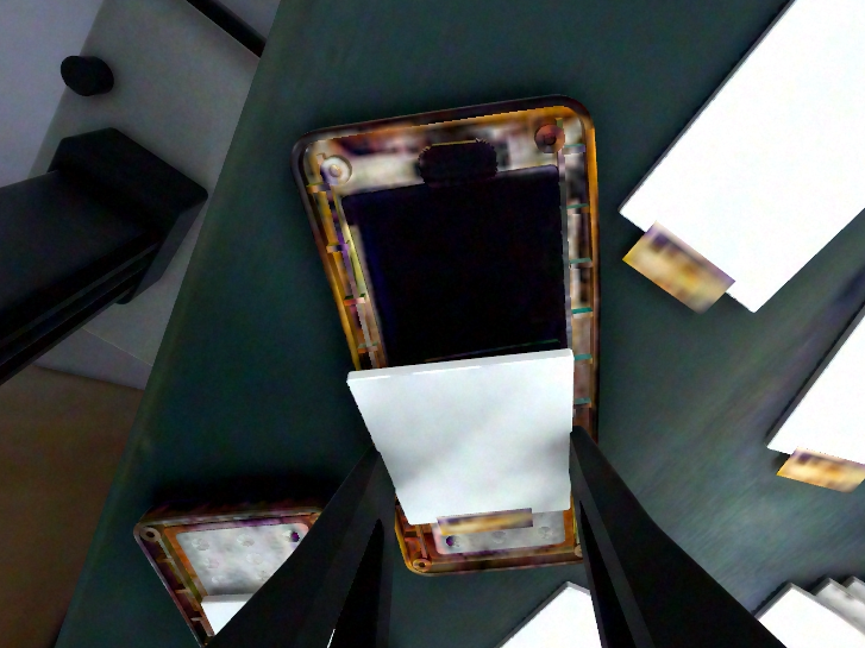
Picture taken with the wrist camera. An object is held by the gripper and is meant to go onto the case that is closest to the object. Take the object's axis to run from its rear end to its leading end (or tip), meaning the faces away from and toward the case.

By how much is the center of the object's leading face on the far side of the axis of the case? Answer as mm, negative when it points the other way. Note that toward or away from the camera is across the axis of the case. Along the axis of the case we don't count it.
7
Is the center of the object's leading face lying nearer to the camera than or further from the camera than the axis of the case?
further
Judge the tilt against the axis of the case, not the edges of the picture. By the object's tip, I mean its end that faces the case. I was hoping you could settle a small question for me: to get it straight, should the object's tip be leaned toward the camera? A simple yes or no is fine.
No
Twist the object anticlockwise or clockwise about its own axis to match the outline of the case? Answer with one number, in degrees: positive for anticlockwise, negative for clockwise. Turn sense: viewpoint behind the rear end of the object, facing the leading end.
1
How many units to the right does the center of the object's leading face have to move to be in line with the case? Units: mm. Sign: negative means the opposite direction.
1
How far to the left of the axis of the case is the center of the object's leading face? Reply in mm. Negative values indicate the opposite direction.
1
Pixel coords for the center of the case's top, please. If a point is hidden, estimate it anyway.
[480, 396]
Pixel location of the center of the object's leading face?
[476, 446]
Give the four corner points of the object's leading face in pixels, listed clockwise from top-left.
[347, 370], [571, 347], [568, 501], [409, 516]
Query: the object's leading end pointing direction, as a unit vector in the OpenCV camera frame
[-0.05, -0.67, 0.74]
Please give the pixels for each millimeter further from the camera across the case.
3.5
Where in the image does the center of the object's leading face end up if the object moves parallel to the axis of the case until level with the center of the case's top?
[476, 421]
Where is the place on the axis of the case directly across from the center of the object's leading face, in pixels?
[481, 421]
